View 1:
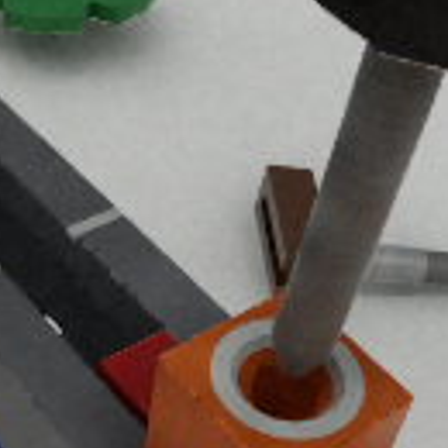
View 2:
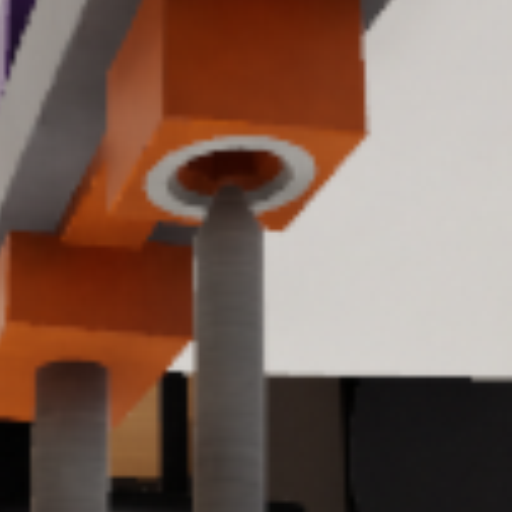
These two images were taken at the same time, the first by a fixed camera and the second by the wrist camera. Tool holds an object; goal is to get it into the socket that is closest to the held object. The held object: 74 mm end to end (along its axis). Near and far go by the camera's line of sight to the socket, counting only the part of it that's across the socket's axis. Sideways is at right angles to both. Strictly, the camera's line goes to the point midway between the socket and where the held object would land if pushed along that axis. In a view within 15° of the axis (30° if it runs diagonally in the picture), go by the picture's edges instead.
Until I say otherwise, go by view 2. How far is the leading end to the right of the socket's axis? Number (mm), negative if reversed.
0
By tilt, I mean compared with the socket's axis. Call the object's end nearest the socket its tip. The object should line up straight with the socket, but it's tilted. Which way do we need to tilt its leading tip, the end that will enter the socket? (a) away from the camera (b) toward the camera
a
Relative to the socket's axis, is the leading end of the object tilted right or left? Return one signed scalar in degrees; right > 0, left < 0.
1
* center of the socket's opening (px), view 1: (288, 376)
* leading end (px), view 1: (290, 370)
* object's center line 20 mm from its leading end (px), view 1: (347, 219)
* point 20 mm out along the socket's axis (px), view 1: (332, 216)
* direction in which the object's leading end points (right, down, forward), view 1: [-0.12, 0.65, 0.75]
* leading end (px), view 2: (229, 187)
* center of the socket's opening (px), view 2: (228, 179)
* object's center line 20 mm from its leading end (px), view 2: (228, 387)
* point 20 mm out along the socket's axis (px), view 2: (232, 375)
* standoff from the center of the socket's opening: 1 mm
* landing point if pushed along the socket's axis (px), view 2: (229, 180)
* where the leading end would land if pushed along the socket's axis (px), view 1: (288, 375)
